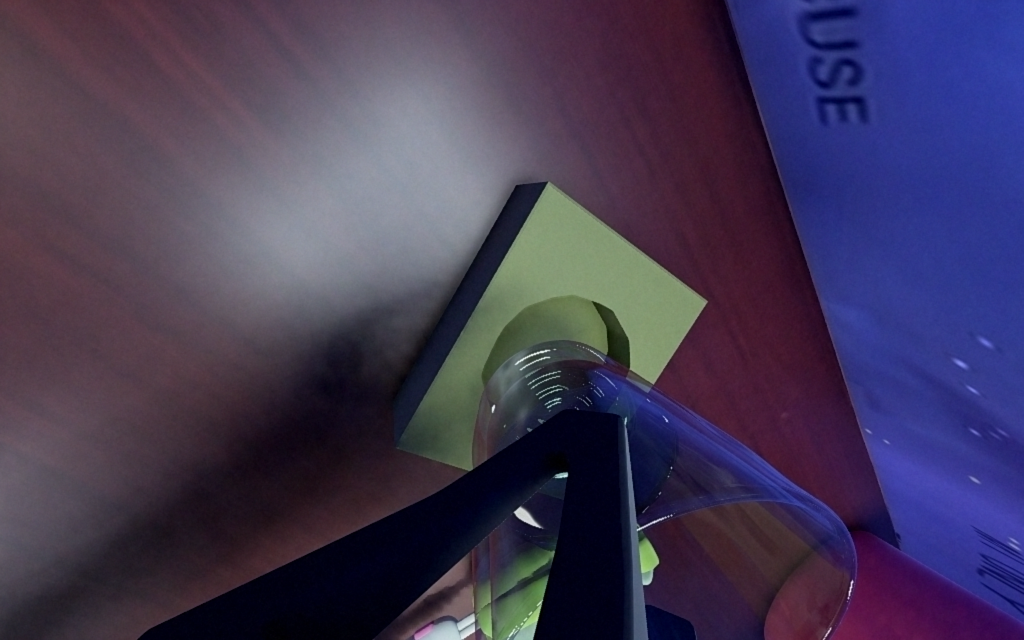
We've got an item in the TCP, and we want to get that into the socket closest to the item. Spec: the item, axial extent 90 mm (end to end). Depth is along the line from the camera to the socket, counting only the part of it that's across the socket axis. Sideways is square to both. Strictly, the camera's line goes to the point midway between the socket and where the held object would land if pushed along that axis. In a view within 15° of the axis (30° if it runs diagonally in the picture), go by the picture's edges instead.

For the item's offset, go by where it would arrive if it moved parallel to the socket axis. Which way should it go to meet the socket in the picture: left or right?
Right
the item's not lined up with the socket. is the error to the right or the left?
to the left
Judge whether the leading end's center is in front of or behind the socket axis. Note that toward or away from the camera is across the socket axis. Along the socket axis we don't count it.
behind
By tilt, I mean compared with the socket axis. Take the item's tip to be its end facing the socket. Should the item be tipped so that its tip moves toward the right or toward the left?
Its tip should move toward the left.
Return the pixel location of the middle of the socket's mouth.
x=560, y=371
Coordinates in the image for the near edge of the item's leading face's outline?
x=506, y=358
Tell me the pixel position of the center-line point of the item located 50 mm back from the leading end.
x=600, y=498
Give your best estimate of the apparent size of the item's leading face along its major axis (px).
146 px
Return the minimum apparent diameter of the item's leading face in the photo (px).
119 px
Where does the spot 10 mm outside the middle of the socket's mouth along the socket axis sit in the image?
x=571, y=381
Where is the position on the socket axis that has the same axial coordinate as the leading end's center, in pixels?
x=567, y=378
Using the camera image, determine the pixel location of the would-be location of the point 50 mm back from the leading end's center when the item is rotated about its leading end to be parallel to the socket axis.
x=617, y=489
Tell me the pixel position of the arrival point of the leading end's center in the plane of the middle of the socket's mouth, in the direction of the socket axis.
x=544, y=398
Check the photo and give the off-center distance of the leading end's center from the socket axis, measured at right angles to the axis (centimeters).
1.4 cm
